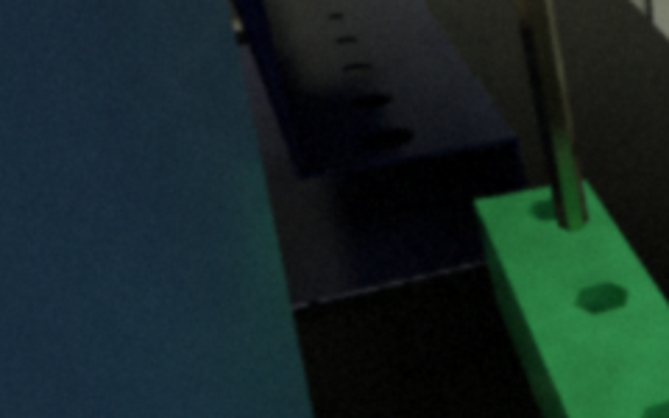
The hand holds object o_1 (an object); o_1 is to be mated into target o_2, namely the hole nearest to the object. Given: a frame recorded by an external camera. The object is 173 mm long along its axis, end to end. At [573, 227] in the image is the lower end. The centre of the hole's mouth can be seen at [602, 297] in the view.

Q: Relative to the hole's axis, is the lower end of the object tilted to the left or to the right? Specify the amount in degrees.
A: 2° left
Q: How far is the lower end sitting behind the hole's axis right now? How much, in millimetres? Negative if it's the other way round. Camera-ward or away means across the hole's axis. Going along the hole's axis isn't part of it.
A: -2
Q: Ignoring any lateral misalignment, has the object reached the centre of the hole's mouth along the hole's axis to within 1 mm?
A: no
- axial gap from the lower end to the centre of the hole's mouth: 15 mm
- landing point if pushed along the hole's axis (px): [586, 307]
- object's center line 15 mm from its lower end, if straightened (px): [559, 134]
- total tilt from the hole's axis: 2°
